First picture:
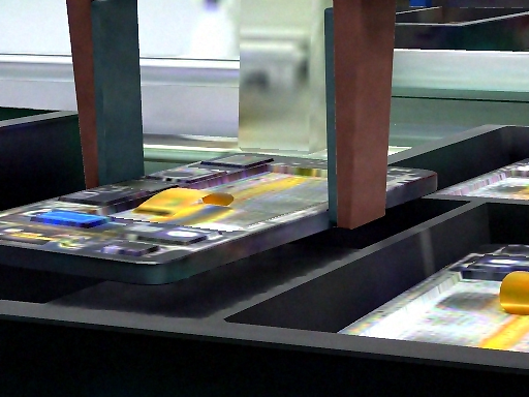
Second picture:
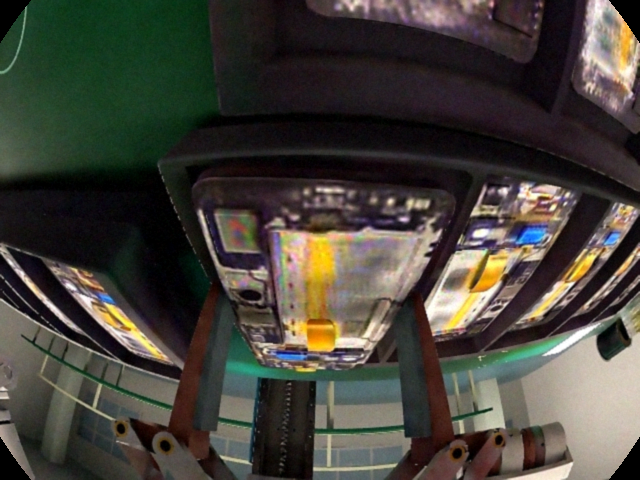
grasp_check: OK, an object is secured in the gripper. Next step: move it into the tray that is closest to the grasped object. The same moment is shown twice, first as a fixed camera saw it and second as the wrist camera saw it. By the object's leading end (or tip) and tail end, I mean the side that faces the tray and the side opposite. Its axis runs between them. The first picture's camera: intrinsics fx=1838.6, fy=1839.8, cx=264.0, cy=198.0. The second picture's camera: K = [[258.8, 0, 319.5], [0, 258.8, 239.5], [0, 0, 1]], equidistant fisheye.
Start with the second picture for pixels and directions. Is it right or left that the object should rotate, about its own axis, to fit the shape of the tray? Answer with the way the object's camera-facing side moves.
Left
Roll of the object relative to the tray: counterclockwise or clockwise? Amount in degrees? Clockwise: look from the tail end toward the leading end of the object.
Clockwise, 3.5 degrees
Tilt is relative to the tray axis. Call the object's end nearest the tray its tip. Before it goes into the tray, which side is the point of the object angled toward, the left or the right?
It's angled toward the left.
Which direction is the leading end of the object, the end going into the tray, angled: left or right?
left
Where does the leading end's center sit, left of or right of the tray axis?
Left
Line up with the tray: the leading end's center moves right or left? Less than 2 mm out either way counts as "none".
Right
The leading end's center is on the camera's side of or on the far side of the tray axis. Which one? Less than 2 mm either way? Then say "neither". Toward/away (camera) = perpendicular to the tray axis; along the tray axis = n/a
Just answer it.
Camera's side
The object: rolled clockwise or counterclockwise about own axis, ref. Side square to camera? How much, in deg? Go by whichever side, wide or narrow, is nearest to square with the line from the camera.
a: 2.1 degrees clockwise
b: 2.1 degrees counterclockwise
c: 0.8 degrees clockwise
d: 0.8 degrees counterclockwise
a
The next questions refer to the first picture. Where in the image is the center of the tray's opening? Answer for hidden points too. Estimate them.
(210,240)
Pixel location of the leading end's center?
(205,218)
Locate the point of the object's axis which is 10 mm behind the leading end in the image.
(205,184)
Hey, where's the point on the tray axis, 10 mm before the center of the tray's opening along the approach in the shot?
(209,205)
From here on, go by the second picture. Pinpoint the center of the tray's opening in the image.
(326,314)
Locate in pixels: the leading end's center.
(315,315)
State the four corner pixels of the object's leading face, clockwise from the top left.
(193,167), (455,181), (360,362), (260,359)
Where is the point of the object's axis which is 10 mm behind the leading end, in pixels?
(314,333)
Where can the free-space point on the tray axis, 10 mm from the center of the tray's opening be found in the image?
(326,331)
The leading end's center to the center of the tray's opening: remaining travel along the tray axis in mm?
4.5 mm
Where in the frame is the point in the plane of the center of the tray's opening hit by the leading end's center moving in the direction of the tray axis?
(315,307)
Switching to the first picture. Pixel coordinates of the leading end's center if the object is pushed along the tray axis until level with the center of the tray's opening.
(205,234)
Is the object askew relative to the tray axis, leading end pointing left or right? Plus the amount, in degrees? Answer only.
Left, 1.3 degrees
